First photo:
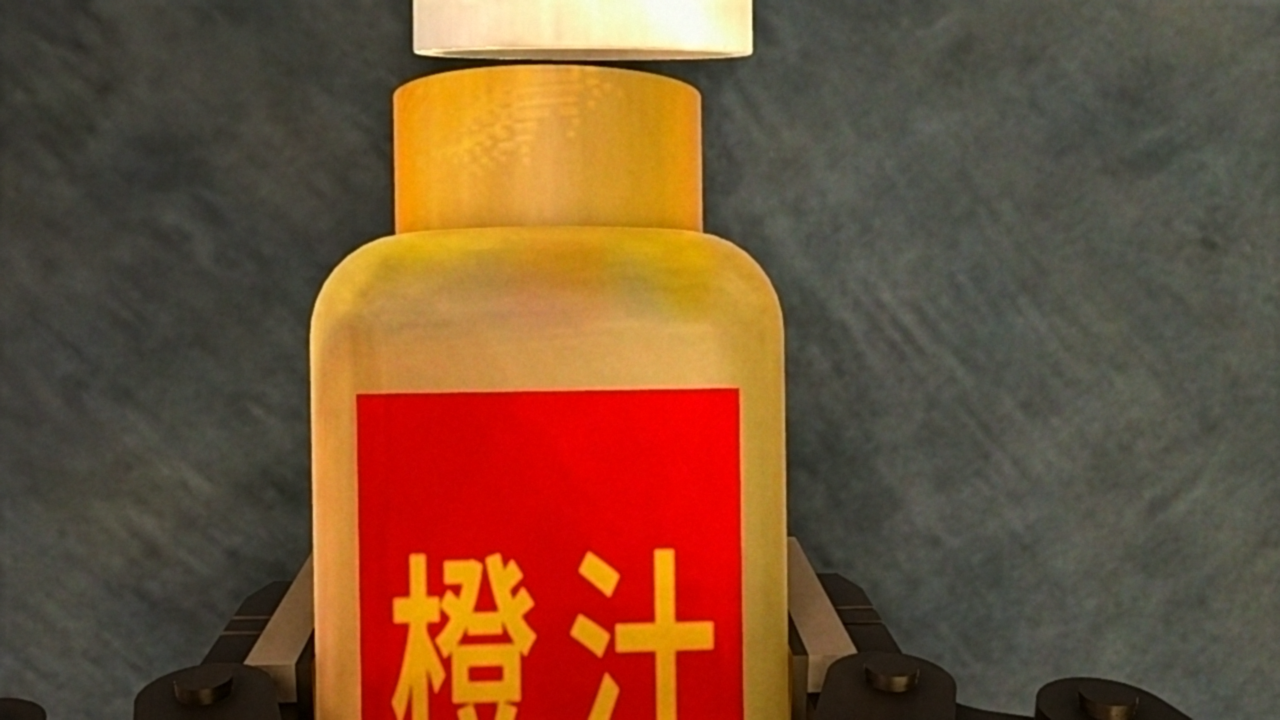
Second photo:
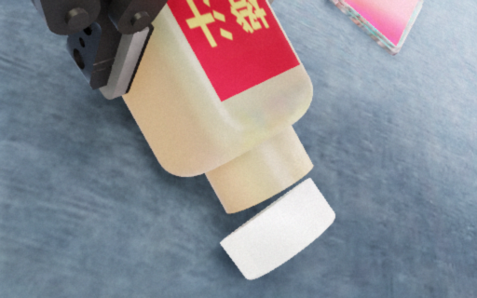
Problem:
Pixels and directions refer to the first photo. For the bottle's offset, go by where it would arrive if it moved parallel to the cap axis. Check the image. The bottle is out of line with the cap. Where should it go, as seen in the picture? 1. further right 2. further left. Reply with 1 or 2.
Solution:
1
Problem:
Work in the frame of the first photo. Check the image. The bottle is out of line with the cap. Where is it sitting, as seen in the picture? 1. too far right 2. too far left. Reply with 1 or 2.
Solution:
2
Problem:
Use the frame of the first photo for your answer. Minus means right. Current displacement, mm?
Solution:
4.2 mm
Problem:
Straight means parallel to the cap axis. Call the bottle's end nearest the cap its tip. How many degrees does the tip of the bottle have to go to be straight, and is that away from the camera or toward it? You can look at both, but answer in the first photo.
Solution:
12.0°, toward the camera
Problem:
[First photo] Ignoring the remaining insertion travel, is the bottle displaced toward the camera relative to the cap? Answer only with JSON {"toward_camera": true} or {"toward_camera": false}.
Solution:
{"toward_camera": true}
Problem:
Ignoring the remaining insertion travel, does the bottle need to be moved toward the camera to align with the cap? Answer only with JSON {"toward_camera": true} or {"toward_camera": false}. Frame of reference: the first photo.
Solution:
{"toward_camera": false}
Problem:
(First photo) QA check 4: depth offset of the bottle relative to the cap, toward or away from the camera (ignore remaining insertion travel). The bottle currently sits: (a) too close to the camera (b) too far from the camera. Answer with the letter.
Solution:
a
